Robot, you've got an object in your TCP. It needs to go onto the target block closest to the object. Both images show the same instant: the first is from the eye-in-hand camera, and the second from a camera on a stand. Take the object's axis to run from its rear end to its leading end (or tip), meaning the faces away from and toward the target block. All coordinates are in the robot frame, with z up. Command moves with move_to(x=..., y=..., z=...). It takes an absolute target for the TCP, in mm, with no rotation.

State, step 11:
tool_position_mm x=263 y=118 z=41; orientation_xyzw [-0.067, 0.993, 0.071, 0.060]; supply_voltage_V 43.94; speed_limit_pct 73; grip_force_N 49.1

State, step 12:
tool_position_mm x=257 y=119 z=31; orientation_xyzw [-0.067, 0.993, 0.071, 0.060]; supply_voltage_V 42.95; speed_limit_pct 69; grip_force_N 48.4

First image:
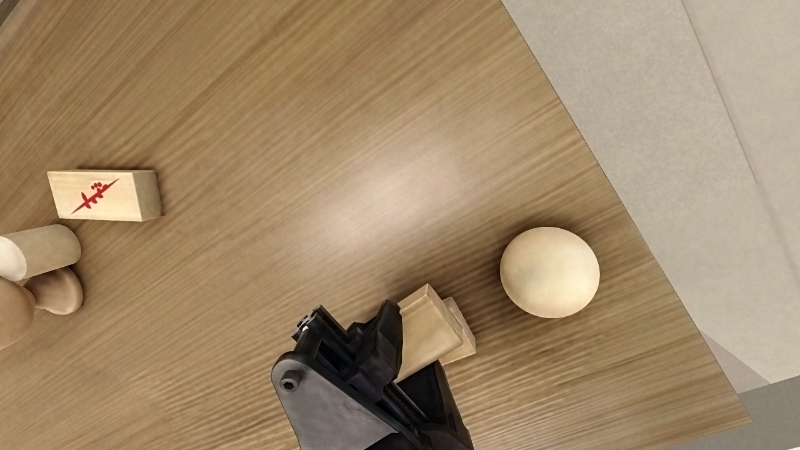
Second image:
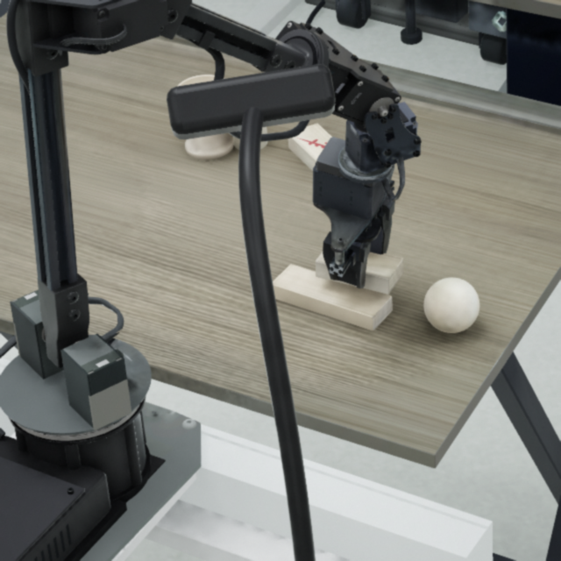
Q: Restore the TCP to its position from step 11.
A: move_to(x=263, y=118, z=41)
